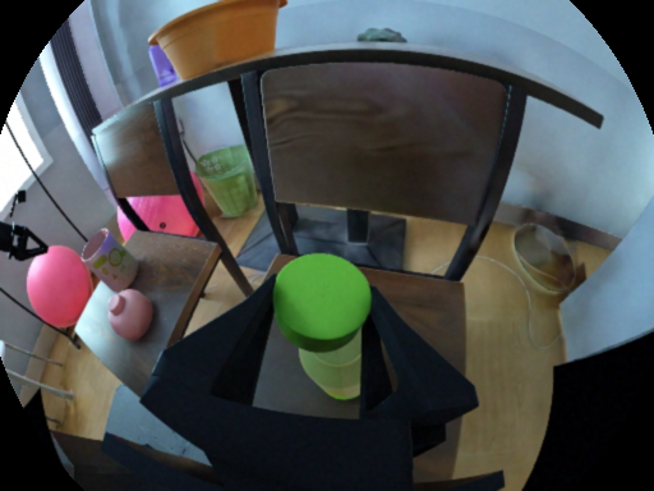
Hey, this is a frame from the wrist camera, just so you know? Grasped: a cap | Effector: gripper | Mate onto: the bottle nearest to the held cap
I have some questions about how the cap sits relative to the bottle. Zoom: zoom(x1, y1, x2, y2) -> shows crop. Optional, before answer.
zoom(240, 230, 410, 400)
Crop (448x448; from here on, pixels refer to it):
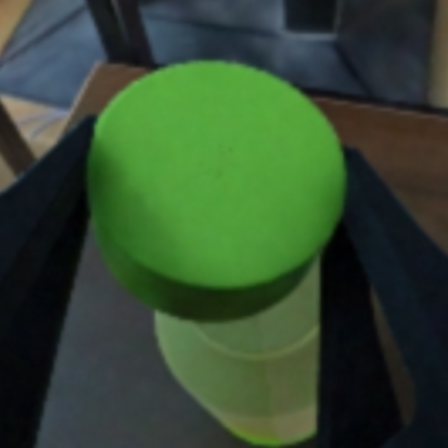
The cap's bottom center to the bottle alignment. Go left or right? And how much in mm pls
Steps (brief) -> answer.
Bottom at (208, 213), bottle at (256, 277)
Gap along the axis ≈ 40.2 mm
Pushed straight on, it lands at (227, 273)
Its miss has a component of 27.3 px left
Scale that way ≈ 3.79 px/mm
Offset = 27.3 / 3.79 = 7.2 mm
Answer: Right, 7.2 mm
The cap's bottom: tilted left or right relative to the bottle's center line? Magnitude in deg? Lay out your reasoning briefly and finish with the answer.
Bottom at (208, 213)
20 mm back along its center line: (217, 166)
If it were straight, that would be at (194, 169)
The difference has a component of 23.1 px right
At about 5.5 px/mm, that's 23.1 / 5.5 = 4.2 mm
Its top leans asin(4.2 / 20) = 12° that way, so its bottom points left
Answer: Left, 12°
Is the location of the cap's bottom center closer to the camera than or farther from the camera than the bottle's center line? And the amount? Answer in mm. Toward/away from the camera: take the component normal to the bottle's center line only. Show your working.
Bottom at (208, 213), bottle at (256, 277)
Gap along the axis ≈ 40.2 mm
Pushed straight on, it lands at (227, 273)
Its miss has a component of 10.1 px farther from the camera
Scale that way ≈ 3.51 px/mm
Offset = 10.1 / 3.51 = 2.9 mm
Answer: Farther, 2.9 mm
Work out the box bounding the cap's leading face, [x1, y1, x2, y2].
[93, 119, 320, 324]
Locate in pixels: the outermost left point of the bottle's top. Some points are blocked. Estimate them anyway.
(179, 294)
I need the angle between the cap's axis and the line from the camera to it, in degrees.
26°
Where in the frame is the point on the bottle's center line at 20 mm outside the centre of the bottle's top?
(251, 251)
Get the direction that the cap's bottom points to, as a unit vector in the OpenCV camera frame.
[-0.11, 0.66, 0.75]
